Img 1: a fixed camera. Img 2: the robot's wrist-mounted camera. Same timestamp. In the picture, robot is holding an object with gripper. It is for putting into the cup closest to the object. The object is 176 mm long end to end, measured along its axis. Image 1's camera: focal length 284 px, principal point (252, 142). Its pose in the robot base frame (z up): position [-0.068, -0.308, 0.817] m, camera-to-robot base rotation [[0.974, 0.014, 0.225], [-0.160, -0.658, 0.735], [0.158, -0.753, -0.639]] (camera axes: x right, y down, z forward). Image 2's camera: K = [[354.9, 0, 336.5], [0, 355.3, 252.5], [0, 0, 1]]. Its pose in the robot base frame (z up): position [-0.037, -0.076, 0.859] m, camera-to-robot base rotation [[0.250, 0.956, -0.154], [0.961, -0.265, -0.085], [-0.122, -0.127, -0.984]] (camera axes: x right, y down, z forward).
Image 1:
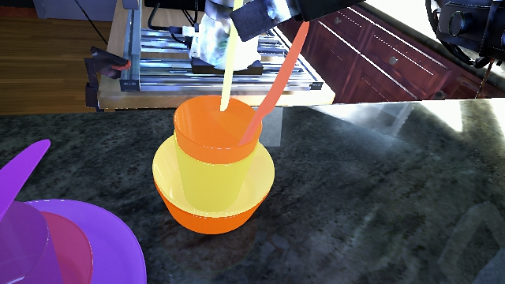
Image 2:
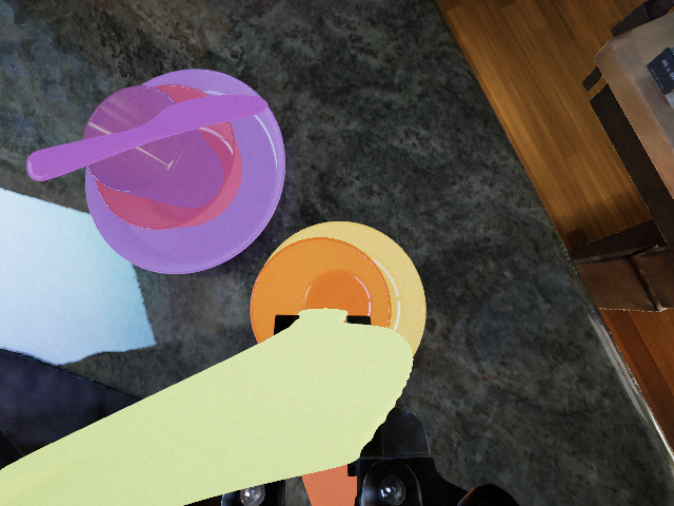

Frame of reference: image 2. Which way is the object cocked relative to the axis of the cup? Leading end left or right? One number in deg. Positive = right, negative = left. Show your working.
Leading end at (325, 311)
50 mm back along its center line: (321, 316)
If it were straight, that would be at (304, 316)
The difference has a component of 17.0 px right
At about 2.65 px/mm, that's 17.0 / 2.65 = 6.4 mm
Its back end leans asin(6.4 / 50) = 7° that way, so its leading end points left
So: -7
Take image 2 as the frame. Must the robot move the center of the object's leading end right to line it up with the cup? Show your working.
Leading end at (325, 311), cup at (318, 308)
Gap along the axis ≈ 6.9 mm
Pushed straight in, it lands at (327, 311)
Its miss has a component of 8.4 px right
Scale that way ≈ 1.86 px/mm
Offset = 8.4 / 1.86 = 4.5 mm
So: No
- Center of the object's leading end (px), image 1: (222, 110)
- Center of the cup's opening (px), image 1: (219, 119)
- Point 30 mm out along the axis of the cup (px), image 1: (222, 89)
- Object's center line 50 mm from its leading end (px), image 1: (230, 52)
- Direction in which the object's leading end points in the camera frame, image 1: [-0.17, 0.83, 0.54]
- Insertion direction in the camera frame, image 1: [-0.16, 0.75, 0.64]
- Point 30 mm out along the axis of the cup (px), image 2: (307, 310)
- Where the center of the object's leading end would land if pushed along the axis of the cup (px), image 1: (222, 116)
